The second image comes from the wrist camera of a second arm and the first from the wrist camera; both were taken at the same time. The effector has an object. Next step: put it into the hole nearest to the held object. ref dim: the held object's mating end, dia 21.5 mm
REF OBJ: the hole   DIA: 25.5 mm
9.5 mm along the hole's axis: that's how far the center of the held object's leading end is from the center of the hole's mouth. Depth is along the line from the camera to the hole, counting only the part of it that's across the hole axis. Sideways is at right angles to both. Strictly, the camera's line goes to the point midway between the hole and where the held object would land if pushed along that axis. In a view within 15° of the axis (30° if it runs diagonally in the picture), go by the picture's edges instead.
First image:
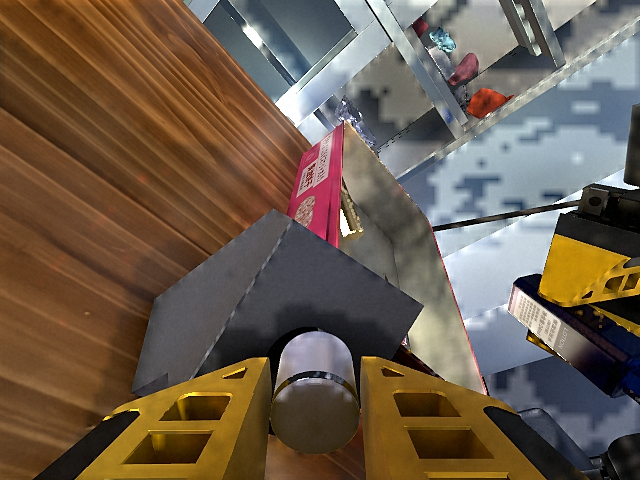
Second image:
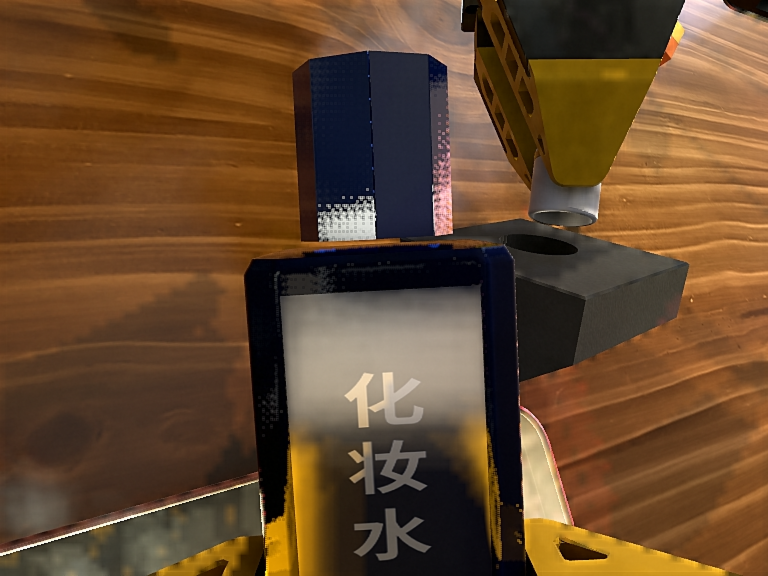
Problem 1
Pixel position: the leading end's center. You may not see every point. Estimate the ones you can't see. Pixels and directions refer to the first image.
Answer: (316, 361)

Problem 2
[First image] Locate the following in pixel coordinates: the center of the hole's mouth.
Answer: (300, 362)

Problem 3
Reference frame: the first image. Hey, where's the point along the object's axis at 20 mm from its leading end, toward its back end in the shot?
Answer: (315, 413)

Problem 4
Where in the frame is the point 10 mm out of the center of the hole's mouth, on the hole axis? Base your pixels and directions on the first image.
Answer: (312, 380)

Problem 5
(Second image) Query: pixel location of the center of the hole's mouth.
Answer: (538, 244)

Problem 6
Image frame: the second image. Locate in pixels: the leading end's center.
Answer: (562, 219)

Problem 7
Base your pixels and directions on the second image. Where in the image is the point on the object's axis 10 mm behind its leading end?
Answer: (565, 188)

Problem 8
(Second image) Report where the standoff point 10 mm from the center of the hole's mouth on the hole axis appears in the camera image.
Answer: (543, 214)

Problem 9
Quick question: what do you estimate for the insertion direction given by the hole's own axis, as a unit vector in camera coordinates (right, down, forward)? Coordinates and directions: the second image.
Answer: [-0.10, 0.95, 0.31]

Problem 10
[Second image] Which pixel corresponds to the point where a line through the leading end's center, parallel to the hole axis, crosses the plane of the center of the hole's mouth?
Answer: (556, 247)

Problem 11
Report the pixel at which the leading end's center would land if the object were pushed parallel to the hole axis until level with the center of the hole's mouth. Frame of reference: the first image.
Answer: (304, 345)

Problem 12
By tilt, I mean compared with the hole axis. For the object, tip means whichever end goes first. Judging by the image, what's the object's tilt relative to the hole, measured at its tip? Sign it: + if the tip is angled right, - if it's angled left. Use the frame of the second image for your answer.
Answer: 3.1°

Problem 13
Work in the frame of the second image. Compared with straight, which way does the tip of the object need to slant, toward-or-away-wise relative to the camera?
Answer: Away from the camera

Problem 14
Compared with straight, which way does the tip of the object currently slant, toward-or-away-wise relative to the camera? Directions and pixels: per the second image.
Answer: Toward the camera

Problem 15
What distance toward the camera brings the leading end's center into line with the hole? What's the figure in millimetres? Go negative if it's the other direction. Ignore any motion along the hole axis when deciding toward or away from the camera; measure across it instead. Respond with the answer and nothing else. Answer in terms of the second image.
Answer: -0.9

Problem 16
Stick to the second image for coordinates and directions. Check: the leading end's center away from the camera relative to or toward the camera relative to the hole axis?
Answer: Toward

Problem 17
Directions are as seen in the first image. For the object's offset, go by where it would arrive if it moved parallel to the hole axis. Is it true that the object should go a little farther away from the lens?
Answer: Yes
